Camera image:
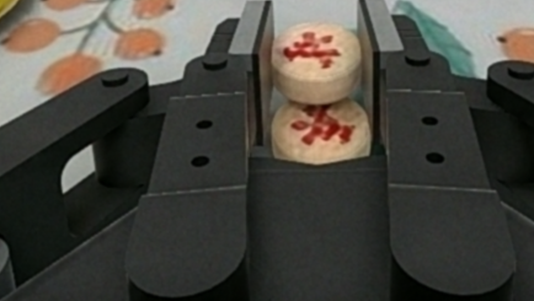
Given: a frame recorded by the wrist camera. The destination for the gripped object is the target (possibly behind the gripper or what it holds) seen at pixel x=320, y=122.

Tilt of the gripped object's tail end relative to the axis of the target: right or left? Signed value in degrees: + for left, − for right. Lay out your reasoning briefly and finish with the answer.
Lower end at (316, 75)
10 mm back along its center line: (315, 45)
If it were straight, that would be at (316, 45)
The difference has a component of 0.4 px left
At about 3.83 px/mm, that's 0.4 / 3.83 = 0.1 mm
Its tail end leans asin(0.1 / 10) = 1° that way, so its lower end points right
So: +1
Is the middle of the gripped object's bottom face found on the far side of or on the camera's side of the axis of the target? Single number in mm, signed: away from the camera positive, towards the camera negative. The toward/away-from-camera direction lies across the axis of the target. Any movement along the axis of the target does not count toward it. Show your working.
Lower end at (316, 75), target at (320, 122)
Gap along the axis ≈ 2.6 mm
Pushed straight on, it lands at (317, 83)
Its miss has a component of 39.1 px away from the camera
Scale that way ≈ 2.67 px/mm
Offset = 39.1 / 2.67 = 14.6 mm
So: +14.6
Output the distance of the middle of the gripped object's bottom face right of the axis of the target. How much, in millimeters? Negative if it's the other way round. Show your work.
Lower end at (316, 75), target at (320, 122)
Gap along the axis ≈ 2.6 mm
Pushed straight on, it lands at (317, 83)
Its miss has a component of 3.2 px left
Scale that way ≈ 3.85 px/mm
Offset = 3.2 / 3.85 = 0.8 mm
So: -0.8
